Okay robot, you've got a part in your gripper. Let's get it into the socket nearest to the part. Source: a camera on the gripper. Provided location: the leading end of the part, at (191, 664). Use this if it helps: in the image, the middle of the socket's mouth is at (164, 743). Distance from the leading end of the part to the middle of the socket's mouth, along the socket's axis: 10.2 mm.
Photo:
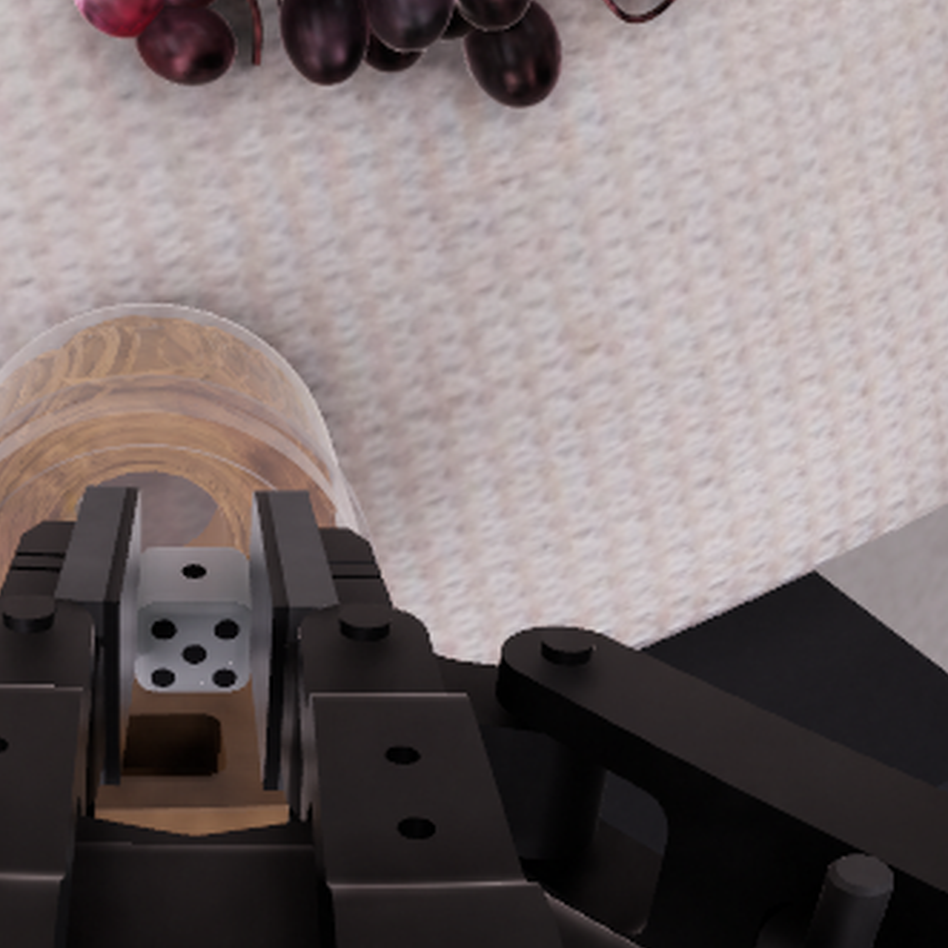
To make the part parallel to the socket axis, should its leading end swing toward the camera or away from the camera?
Toward
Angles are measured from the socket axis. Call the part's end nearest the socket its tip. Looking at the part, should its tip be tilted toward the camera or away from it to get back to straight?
toward
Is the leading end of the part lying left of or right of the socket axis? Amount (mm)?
Right, 3 mm
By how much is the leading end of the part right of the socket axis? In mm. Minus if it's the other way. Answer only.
3
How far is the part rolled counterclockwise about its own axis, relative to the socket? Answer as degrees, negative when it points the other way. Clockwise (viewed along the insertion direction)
-2
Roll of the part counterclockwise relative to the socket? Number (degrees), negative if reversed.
-2
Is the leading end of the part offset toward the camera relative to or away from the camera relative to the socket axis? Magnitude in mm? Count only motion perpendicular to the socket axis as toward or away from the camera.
Away, 4 mm
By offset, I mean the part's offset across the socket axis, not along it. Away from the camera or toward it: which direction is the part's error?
Away from the camera.
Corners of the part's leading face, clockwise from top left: (138, 631), (242, 631), (249, 698), (136, 698)
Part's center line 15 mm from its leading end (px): (194, 573)
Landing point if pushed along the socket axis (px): (190, 727)
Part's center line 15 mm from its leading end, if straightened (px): (193, 563)
